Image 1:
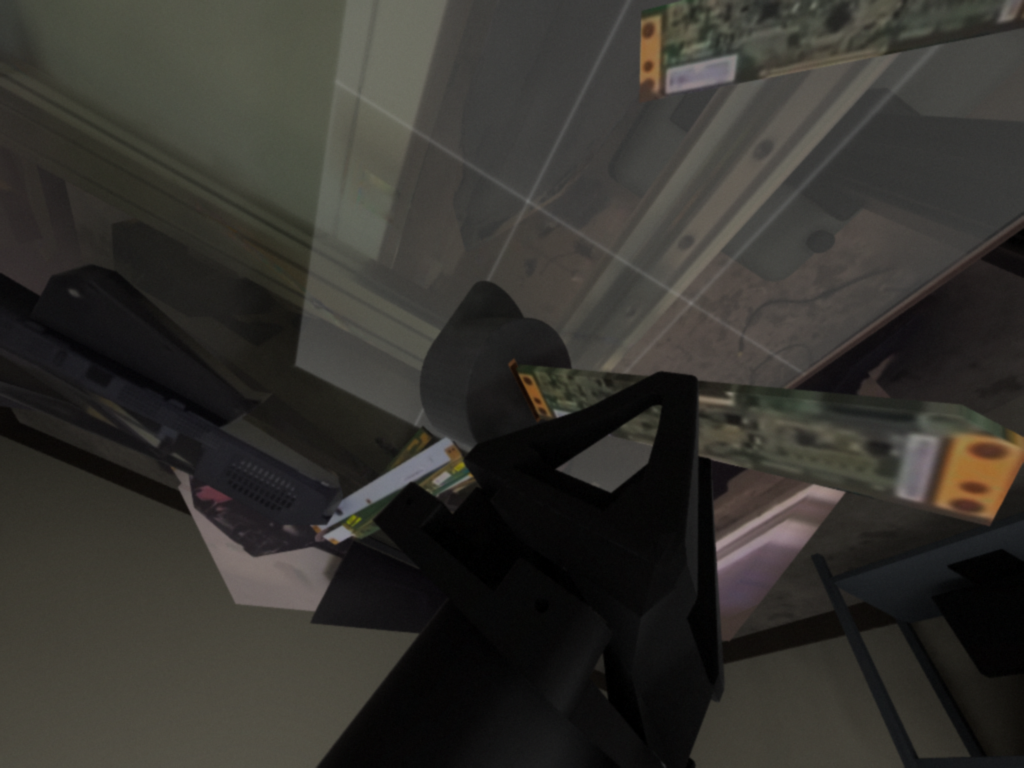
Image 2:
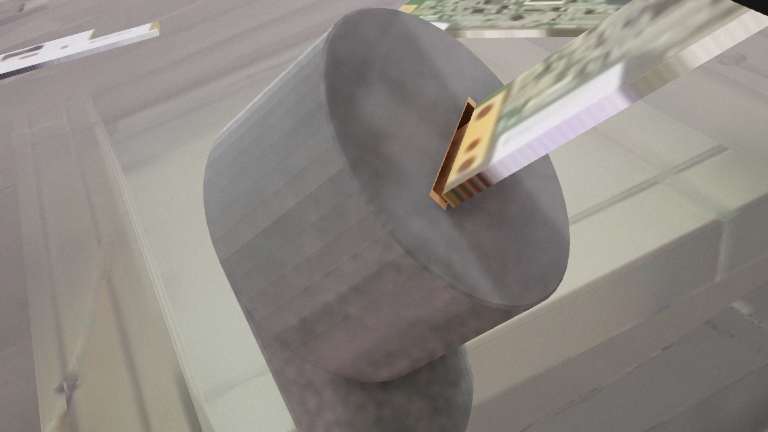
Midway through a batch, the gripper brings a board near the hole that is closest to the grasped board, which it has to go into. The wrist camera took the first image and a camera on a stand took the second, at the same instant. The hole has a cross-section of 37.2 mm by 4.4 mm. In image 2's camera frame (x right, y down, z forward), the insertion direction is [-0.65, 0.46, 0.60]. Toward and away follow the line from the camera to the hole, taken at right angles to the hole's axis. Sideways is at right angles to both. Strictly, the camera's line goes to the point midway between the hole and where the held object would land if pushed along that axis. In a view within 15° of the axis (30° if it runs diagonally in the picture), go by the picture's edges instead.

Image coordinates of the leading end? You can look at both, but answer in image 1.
[530, 392]
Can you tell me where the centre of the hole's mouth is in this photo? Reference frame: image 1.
[526, 392]
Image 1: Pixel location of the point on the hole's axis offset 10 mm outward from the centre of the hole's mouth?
[539, 394]
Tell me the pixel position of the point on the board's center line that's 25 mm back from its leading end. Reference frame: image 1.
[567, 399]
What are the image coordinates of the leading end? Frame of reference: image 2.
[464, 153]
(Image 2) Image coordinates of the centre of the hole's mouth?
[457, 149]
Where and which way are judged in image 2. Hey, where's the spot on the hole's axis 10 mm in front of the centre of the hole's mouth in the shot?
[489, 126]
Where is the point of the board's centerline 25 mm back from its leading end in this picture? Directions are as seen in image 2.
[552, 98]
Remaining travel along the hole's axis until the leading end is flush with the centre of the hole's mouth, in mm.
1.3 mm
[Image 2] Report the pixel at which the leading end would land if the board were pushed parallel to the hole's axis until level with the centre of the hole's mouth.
[460, 156]
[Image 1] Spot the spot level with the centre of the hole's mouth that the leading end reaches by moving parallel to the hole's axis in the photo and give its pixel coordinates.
[528, 392]
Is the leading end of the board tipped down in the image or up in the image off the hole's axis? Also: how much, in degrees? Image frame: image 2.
3° up
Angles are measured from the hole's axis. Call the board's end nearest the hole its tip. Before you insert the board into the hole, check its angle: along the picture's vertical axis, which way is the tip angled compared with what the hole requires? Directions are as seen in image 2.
Up
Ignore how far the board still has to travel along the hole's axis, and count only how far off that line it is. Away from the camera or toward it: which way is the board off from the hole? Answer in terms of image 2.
toward
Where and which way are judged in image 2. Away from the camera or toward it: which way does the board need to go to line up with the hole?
away
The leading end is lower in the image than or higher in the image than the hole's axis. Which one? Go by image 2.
Lower
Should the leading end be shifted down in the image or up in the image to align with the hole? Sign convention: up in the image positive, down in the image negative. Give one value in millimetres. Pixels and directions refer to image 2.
1.6
